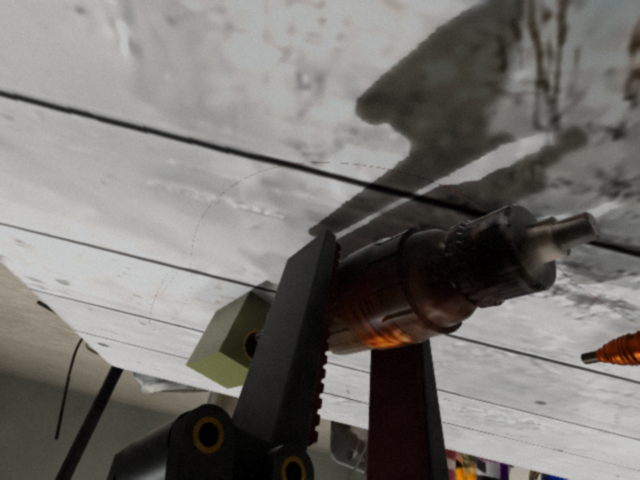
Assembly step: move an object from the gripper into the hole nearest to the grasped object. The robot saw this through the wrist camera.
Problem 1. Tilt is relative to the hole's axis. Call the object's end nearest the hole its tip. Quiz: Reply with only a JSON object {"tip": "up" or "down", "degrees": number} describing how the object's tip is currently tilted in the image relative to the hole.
{"tip": "up", "degrees": 2}
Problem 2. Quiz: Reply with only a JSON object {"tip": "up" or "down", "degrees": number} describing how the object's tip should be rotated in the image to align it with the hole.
{"tip": "down", "degrees": 2}
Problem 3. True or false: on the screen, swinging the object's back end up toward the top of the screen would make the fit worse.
False
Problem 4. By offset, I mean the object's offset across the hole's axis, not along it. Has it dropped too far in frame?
No
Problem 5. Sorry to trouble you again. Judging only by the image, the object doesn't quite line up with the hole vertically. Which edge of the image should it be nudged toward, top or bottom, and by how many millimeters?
Bottom, 4 mm
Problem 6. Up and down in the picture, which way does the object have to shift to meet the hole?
Down
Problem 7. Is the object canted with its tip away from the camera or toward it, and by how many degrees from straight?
Tip toward the camera, 3°
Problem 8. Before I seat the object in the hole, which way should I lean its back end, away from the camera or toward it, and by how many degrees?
Toward the camera, by 3 degrees.
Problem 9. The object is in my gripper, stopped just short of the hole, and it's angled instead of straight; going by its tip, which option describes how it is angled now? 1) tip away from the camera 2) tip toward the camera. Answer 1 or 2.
2
